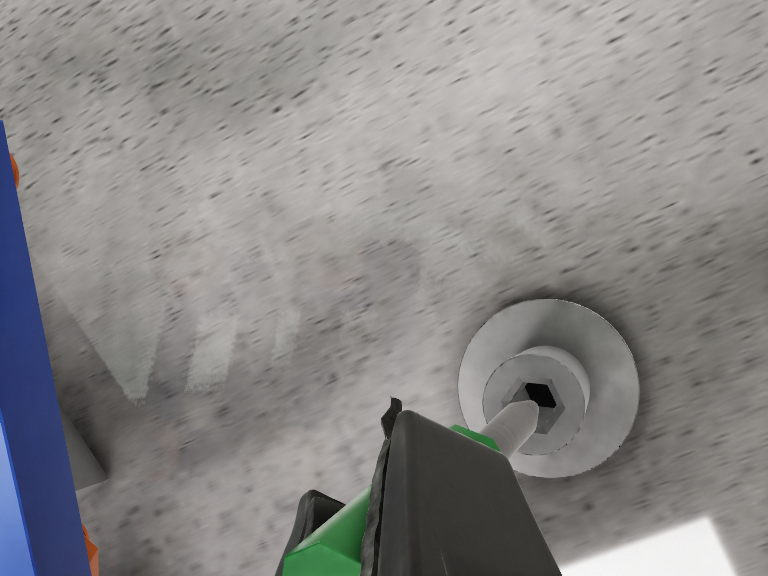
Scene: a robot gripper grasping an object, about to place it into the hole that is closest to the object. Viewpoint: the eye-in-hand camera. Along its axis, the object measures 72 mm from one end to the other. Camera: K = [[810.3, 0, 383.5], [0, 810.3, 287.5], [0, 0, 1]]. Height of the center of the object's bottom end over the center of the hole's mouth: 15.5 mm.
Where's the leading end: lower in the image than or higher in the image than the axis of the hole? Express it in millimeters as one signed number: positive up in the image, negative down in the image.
1
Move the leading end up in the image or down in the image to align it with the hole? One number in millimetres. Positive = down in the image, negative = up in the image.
1
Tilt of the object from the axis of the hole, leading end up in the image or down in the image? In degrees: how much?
Up, 13°
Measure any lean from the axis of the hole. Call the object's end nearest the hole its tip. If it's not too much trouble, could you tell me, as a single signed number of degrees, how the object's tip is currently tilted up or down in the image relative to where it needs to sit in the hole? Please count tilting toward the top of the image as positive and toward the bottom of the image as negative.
+13°
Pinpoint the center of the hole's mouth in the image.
(532, 404)
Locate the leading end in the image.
(531, 407)
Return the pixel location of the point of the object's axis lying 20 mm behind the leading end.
(493, 445)
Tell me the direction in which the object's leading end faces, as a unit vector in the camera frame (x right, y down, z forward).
[0.49, -0.22, 0.84]
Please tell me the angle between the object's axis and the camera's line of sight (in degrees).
29°
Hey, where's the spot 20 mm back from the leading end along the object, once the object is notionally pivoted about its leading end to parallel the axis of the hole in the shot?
(520, 421)
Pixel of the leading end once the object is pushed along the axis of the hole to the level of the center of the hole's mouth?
(538, 398)
